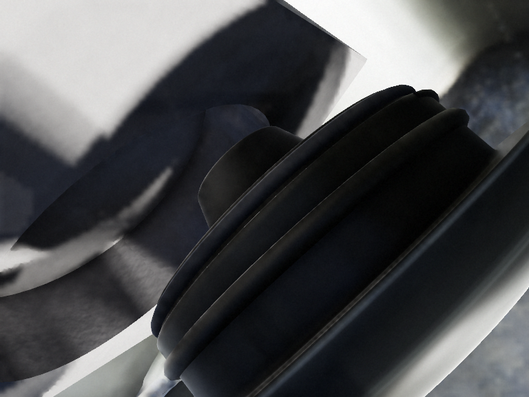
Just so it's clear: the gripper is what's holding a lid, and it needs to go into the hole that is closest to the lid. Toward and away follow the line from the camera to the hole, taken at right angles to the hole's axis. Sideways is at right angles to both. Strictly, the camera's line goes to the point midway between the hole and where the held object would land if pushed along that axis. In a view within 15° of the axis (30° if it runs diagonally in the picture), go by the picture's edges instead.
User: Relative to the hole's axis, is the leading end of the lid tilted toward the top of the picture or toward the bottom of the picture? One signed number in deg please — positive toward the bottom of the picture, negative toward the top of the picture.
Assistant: -5
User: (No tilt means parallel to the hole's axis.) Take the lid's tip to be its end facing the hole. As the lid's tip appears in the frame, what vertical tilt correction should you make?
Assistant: Tip tilted down
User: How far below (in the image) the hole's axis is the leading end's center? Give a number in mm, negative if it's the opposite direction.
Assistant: -26.2
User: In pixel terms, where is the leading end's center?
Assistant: (239, 166)
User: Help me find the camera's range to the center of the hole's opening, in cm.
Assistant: 10.0 cm
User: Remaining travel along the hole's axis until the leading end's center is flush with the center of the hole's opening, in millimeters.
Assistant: 3.1 mm
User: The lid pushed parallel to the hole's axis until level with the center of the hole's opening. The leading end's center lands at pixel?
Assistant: (230, 157)
